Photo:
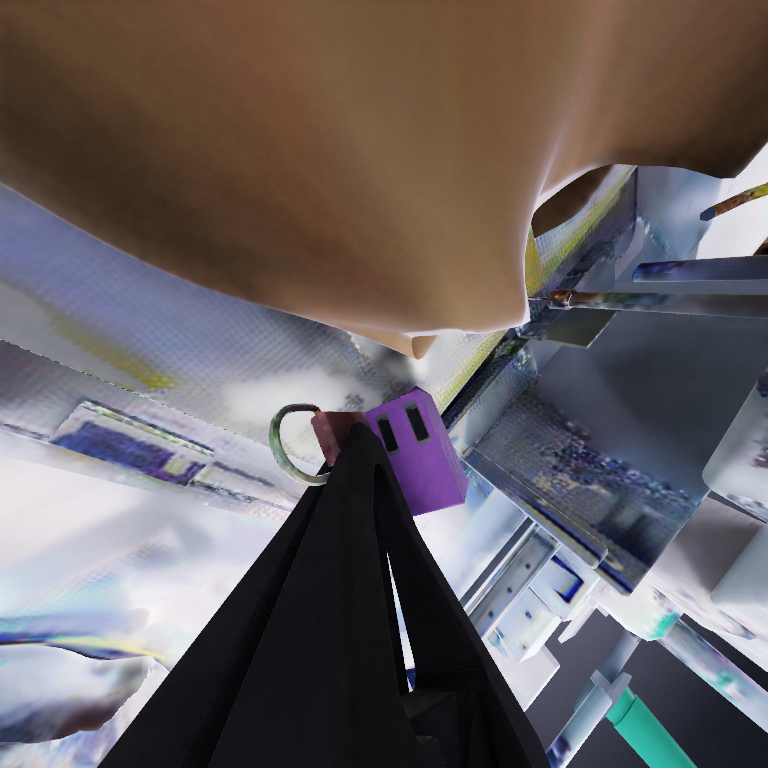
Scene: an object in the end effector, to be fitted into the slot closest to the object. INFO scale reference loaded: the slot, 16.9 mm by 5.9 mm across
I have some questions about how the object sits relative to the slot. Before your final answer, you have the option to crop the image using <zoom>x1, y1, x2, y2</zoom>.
<zoom>250, 310, 460, 520</zoom>
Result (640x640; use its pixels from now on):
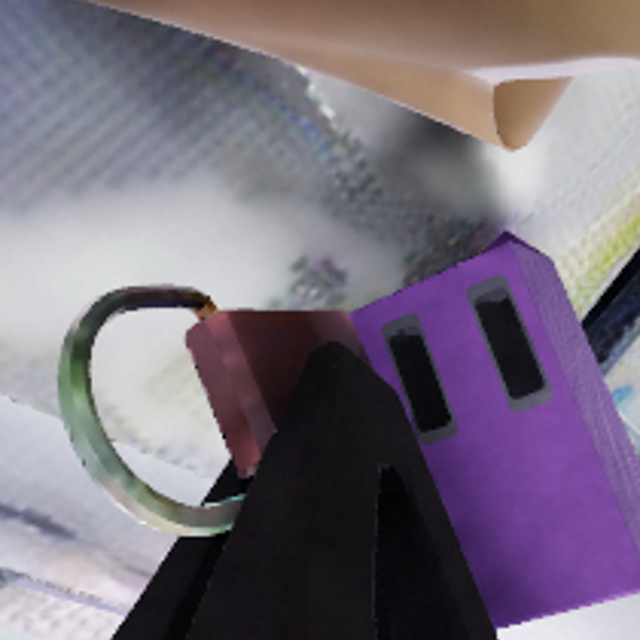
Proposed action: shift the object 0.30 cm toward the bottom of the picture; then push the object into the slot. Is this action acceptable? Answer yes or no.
No. Roll the object 7 degrees clockwise, as seen from its back end. Then make that move, and push it straight in.
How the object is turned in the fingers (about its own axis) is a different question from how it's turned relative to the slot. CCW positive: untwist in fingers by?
-7°
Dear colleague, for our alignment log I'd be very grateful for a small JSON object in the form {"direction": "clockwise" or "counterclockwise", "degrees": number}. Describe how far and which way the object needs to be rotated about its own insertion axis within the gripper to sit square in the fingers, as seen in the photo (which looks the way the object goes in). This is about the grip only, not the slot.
{"direction": "clockwise", "degrees": 7}
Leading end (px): (358,367)
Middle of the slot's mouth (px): (418,378)
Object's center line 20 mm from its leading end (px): (274,383)
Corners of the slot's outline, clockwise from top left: (386,335), (416,322), (453,422), (421,434)
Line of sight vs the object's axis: 28 degrees
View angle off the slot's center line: 23 degrees
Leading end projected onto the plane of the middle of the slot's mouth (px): (417,359)
